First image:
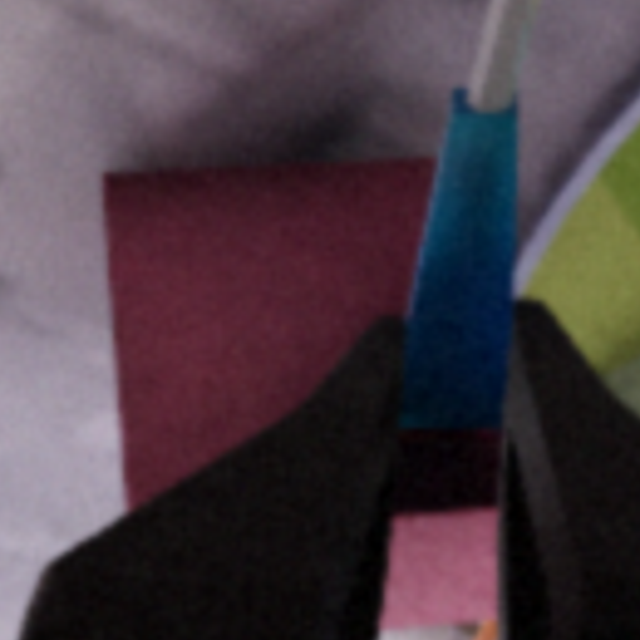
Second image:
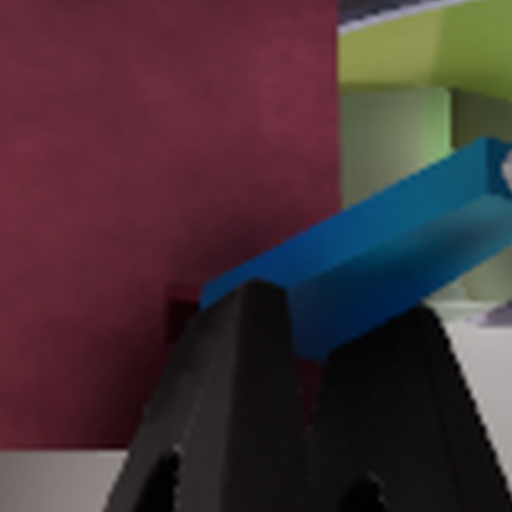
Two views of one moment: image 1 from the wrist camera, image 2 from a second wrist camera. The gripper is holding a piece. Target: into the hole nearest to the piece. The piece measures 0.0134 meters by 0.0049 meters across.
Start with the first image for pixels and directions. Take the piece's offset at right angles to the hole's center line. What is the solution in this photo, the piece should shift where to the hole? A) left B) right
A
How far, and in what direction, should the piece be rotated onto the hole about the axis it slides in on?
12.0 degrees counterclockwise
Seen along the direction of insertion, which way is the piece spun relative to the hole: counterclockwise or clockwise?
It's spun clockwise.
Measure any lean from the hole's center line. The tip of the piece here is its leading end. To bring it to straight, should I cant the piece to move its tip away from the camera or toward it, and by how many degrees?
Tip away from the camera, 12.7°
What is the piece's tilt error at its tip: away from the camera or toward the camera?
The tip is off by 12.7° toward the camera.
